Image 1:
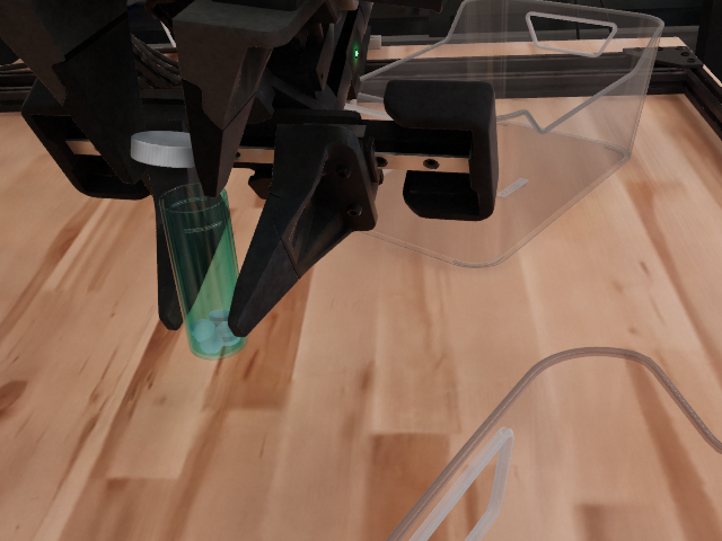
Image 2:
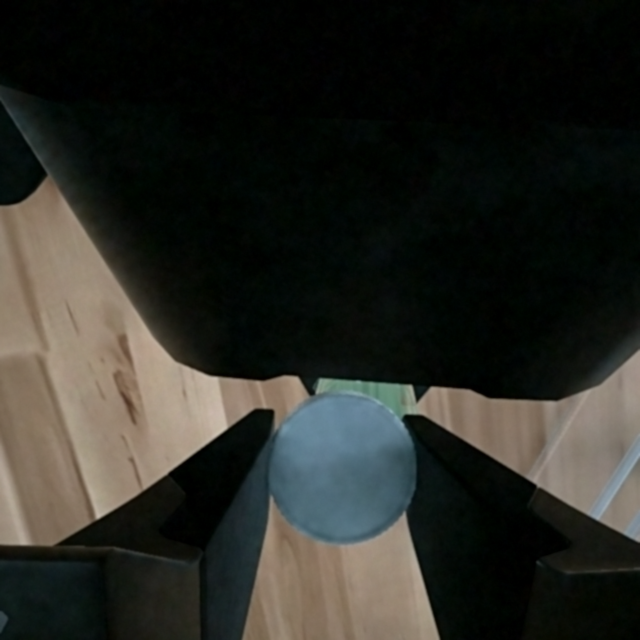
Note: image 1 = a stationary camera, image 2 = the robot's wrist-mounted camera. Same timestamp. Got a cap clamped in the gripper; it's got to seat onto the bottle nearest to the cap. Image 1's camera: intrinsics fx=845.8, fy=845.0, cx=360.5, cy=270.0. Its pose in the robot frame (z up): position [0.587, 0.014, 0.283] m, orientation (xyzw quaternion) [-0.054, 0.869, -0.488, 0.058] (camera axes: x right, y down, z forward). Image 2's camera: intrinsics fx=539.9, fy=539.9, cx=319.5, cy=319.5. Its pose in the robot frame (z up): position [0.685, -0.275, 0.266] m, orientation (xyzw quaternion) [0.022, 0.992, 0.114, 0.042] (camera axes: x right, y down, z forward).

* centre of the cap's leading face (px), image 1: (172, 158)
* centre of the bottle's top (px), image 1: (192, 196)
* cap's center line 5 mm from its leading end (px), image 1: (172, 143)
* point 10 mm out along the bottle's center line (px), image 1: (188, 169)
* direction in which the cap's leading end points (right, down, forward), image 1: [-0.11, 0.94, 0.32]
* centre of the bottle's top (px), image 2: (364, 424)
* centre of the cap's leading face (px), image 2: (340, 460)
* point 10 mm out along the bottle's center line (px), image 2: (364, 446)
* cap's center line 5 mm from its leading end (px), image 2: (342, 468)
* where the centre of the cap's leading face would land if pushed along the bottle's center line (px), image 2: (343, 428)
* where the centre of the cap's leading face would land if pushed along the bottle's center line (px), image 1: (179, 197)
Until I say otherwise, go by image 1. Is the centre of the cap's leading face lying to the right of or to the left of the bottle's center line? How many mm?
left, 4.4 mm
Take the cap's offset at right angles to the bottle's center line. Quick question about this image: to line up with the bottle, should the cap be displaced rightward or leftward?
It should be displaced rightward.
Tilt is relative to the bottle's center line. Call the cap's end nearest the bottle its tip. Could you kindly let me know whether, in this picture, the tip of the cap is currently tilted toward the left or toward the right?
The tip is tilted toward the left.
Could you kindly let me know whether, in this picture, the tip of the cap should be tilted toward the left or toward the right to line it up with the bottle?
The tip should be tilted toward the right.
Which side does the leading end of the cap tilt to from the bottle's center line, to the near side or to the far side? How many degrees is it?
near side, 10°
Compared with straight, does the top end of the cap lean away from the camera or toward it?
away
